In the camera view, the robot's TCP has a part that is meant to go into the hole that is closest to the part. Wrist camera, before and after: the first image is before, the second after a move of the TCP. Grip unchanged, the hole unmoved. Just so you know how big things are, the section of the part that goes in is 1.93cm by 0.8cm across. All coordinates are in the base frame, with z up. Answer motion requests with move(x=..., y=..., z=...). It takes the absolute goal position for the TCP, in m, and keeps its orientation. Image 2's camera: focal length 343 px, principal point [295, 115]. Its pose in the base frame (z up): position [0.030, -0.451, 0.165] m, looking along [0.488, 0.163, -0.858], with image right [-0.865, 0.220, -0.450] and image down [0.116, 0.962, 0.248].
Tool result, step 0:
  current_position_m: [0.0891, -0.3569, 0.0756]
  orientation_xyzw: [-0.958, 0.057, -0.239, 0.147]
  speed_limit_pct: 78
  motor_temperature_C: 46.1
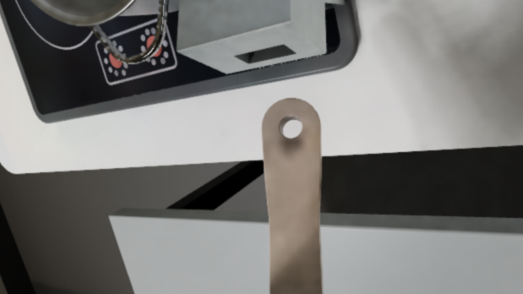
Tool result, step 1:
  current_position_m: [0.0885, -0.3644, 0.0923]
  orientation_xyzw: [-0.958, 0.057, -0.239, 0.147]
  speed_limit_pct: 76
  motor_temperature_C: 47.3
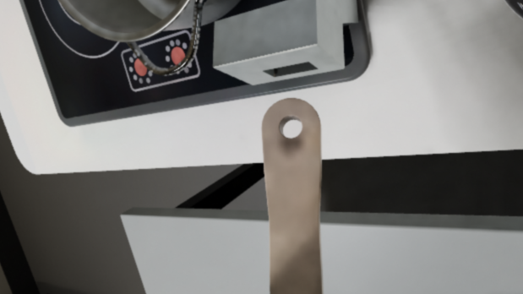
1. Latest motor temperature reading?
47.3 C
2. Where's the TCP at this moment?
[0.0885, -0.3644, 0.0923]
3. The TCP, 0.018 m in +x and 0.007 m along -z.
move(x=0.1065, y=-0.3644, z=0.0853)
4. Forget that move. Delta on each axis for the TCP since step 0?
[-0.0006, -0.0075, 0.0167]
